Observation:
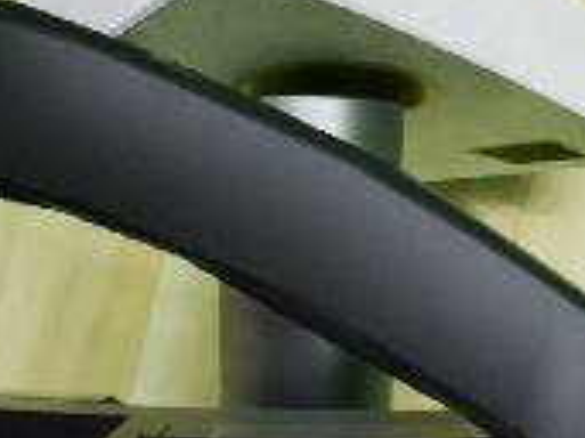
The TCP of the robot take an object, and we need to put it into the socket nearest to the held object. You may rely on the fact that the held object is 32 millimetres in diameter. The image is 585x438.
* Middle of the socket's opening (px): (337, 93)
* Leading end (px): (312, 105)
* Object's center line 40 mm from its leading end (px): (307, 331)
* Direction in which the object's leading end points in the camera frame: [0.03, -0.99, -0.15]
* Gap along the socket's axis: 3.2 mm
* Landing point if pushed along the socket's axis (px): (313, 88)
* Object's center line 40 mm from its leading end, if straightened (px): (307, 336)
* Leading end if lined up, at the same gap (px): (336, 110)
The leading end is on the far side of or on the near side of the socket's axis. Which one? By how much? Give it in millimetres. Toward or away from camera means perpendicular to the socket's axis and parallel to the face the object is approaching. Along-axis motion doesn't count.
Can't tell exactly from this view: probably between 11.0 mm to the near side and 1.0 mm to the near side. I'd look again from closer, or from another side.
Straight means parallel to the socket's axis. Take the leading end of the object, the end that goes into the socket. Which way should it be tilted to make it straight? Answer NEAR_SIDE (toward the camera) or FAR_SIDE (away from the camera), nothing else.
FAR_SIDE
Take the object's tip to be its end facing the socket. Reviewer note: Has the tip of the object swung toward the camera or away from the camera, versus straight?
The tip has swung 7.5° toward the camera.
